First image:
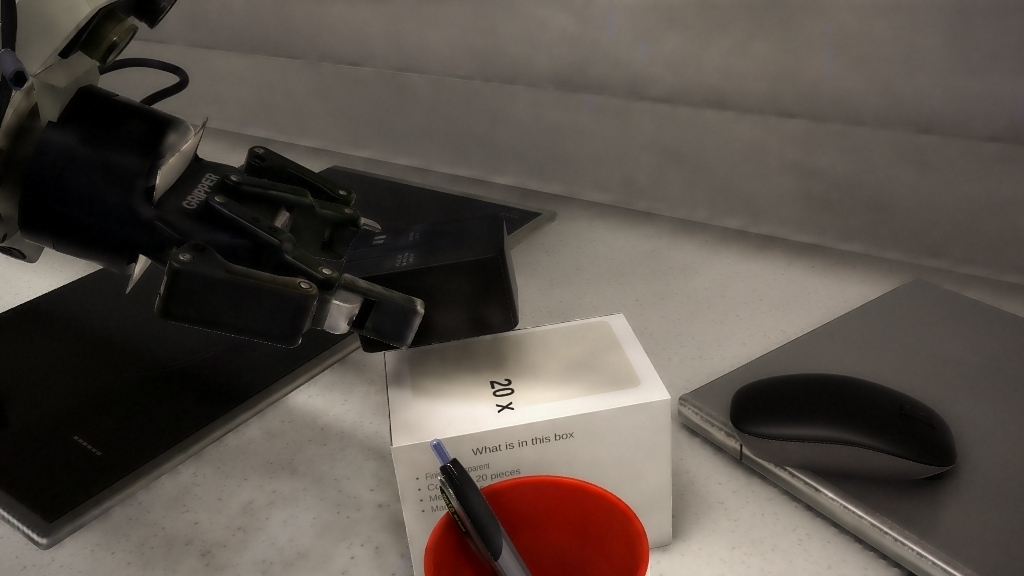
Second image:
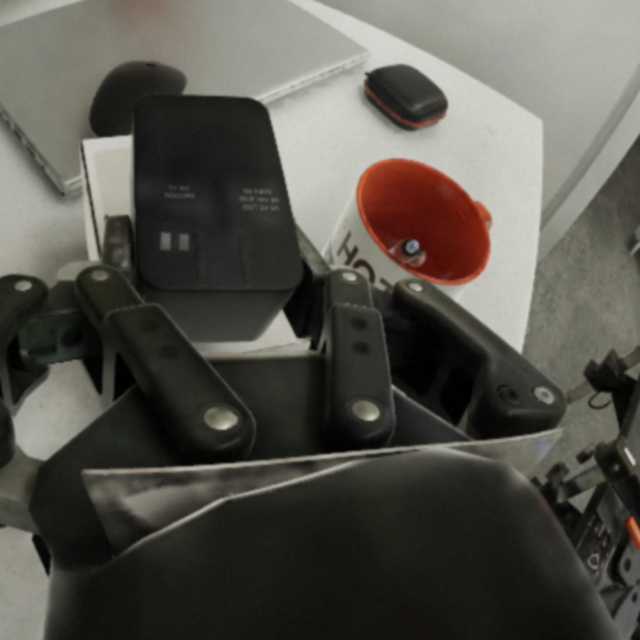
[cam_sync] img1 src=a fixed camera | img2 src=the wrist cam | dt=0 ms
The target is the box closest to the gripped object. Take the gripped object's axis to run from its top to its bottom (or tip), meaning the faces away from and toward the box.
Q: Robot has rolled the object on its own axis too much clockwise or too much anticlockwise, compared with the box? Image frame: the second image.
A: clockwise
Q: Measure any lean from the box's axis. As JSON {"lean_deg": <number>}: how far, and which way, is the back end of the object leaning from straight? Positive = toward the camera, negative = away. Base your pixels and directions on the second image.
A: {"lean_deg": 5.1}
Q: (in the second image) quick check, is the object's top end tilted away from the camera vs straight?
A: no
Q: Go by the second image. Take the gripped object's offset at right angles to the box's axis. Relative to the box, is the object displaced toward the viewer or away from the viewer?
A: Toward the viewer
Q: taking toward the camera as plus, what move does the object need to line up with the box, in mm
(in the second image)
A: -34 mm
